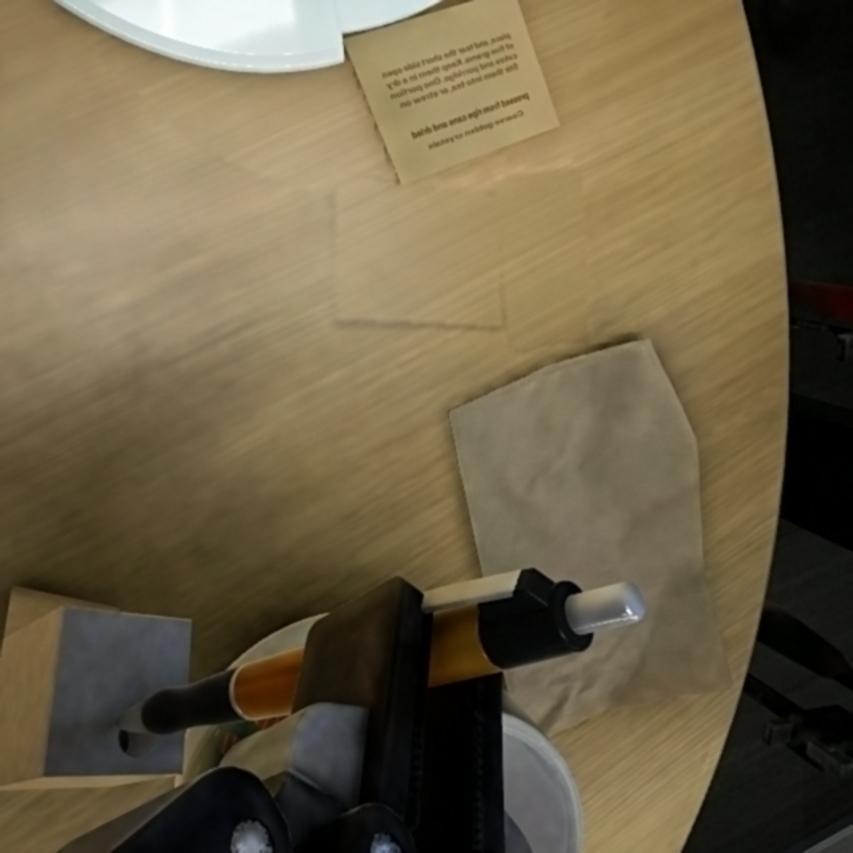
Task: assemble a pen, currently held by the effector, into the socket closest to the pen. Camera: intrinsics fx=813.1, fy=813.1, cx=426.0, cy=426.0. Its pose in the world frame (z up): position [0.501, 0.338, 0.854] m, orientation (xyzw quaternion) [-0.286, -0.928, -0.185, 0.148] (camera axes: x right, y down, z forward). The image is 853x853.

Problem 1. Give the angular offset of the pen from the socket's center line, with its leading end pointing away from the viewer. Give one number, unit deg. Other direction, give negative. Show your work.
Leading end at (119,722)
50 mm back along its center line: (245,692)
If it were straight, that would be at (227,692)
The difference has a component of 18.7 px away from the viewer
At about 4.44 px/mm, that's 18.7 / 4.44 = 4.2 mm
Its rear end leans asin(4.2 / 50) = 5° that way, so its leading end points toward the viewer
Answer: -5
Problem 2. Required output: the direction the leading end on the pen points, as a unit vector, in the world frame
[0.68, 0.16, -0.72]
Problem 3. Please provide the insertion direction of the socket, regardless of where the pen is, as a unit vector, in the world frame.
[0.63, 0.23, -0.74]
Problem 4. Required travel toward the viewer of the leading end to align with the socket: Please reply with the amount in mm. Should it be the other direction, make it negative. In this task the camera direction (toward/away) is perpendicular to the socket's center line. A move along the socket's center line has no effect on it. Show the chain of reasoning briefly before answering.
Leading end at (119,722), socket at (139,734)
Gap along the axis ≈ 0.7 mm
Pushed straight in, it lands at (117,723)
Its miss has a component of 19.9 px toward the viewer
Scale that way ≈ 4.12 px/mm
Offset = 19.9 / 4.12 = 4.8 mm
Answer: -4.8
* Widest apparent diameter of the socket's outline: 46 px
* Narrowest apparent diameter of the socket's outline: 41 px
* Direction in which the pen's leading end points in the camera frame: [-0.74, 0.34, 0.59]
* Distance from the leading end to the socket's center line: 6.2 mm
